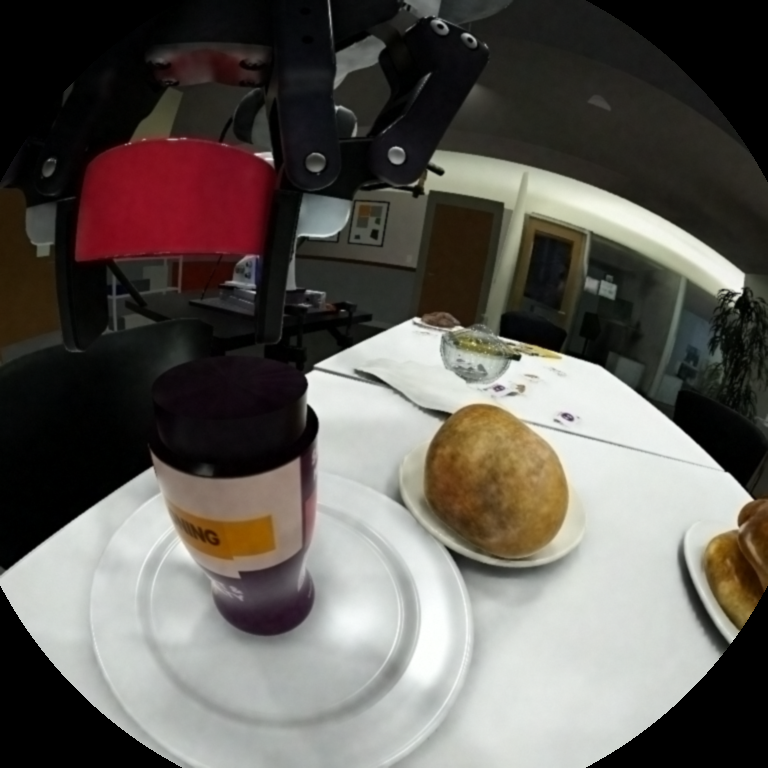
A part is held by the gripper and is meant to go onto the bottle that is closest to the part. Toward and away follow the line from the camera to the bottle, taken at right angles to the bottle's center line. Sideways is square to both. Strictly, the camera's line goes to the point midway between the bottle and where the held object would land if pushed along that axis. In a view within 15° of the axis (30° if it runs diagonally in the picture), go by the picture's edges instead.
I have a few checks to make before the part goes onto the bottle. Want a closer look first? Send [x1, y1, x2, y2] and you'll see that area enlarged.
[0, 150, 460, 610]
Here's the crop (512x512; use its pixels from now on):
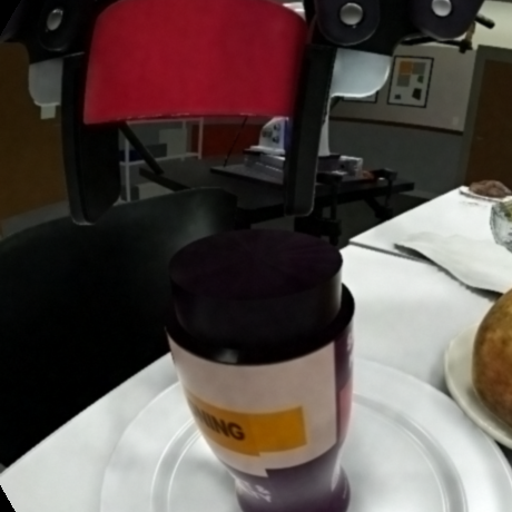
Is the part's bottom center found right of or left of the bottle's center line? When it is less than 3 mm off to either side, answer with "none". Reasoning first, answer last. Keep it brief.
Bottom at [189, 116], bottle at [255, 255]
Gap along the axis ≈ 31.6 mm
Pushed straight on, it lands at [191, 250]
Its miss has a component of 63.5 px left
Scale that way ≈ 3.99 px/mm
Offset = 63.5 / 3.99 = 15.9 mm
So: Left
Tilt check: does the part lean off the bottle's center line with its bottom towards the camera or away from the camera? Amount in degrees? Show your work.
If it were straight, the part would be seen about 91° from end-on
It's seen about 91° from end-on
Its upper end leans 91 - 91 = 0°
So: 0°
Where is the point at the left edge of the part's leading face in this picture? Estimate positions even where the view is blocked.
[91, 123]
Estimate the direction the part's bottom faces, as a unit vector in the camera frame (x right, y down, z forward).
[-0.16, 0.92, 0.36]
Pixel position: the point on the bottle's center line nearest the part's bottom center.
[259, 115]
